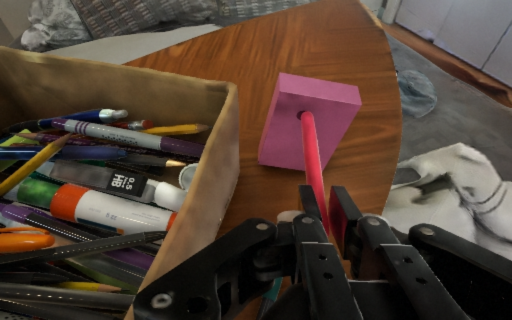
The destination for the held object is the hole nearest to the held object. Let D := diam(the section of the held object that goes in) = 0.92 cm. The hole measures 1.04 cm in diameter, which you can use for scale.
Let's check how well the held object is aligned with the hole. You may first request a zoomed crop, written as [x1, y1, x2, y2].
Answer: [260, 80, 360, 180]
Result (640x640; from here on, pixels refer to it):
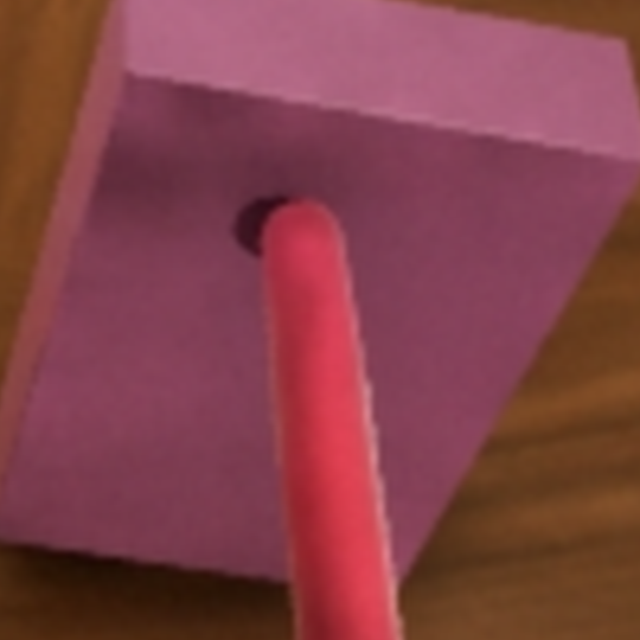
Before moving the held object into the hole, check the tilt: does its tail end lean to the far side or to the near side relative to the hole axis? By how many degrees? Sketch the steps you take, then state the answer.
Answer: If it were straight, the held object would be seen about 44° from end-on
It's seen about 39° from end-on
Its tail end leans 44 - 39 = 5° to the near side, so its leading end points to the far side
Final answer: 5 degrees to the near side
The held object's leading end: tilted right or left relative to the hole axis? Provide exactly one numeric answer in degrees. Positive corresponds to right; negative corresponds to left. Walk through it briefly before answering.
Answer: Leading end at [299, 222]
50 mm back along its center line: [338, 553]
If it were straight, that would be at [327, 578]
The difference has a component of 12.6 px right
At about 10.52 px/mm, that's 12.6 / 10.52 = 1.2 mm
Its tail end leans asin(1.2 / 50) = 1° that way, so its leading end points left
Final answer: -1
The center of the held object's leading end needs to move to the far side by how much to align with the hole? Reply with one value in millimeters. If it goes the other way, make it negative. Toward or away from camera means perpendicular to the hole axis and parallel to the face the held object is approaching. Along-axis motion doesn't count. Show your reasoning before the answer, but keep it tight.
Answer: Leading end at [299, 222], hole at [276, 227]
Gap along the axis ≈ 9.5 mm
Pushed straight in, it lands at [295, 165]
Its miss has a component of 60.0 px to the near side
Scale that way ≈ 6.28 px/mm
Offset = 60.0 / 6.28 = 9.6 mm
Final answer: +9.6
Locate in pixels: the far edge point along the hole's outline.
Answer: [279, 258]
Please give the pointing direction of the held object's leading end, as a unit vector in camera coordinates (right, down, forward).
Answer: [0.04, -0.73, 0.68]
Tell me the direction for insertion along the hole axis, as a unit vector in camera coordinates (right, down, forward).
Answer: [0.05, -0.78, 0.62]
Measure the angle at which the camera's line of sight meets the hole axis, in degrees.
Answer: 44
